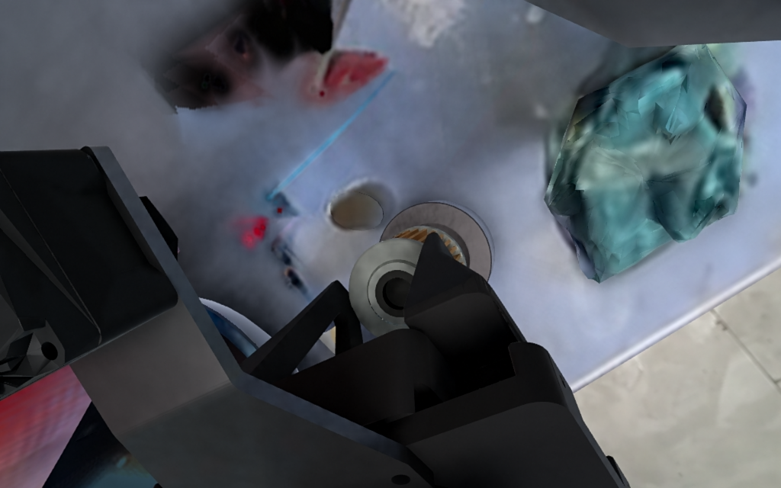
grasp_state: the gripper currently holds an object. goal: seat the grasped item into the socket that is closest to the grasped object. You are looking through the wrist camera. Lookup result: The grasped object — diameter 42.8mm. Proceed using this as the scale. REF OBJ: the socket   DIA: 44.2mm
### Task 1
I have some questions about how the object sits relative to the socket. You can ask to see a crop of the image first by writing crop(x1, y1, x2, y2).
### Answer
crop(360, 170, 510, 320)
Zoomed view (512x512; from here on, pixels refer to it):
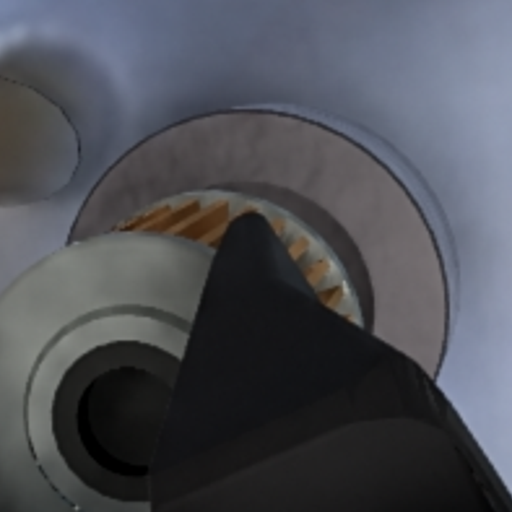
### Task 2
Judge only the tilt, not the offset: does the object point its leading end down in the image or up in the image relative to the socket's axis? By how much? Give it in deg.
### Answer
Up, 1°
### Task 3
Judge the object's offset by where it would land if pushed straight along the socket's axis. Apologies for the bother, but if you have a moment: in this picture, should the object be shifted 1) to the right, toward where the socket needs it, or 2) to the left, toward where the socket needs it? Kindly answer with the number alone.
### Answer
2
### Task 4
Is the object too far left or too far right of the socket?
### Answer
right
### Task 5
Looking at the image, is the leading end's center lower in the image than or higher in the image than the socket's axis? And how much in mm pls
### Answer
Higher, 3.0 mm
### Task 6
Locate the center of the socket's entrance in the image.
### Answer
[246, 308]
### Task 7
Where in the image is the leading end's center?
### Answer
[214, 337]
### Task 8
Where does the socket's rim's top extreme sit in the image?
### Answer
[247, 180]
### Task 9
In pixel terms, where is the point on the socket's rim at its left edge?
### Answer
[122, 302]
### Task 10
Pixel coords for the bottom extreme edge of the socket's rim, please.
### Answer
[244, 433]
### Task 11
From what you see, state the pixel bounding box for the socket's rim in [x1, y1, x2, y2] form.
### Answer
[123, 181, 374, 432]
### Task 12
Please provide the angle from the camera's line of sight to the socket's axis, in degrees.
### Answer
14°
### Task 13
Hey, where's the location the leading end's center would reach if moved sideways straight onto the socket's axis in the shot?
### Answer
[187, 356]
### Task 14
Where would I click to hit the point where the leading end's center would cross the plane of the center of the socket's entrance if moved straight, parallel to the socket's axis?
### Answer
[269, 292]
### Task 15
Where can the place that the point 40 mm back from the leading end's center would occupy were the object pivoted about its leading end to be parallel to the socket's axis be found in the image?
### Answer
[145, 394]
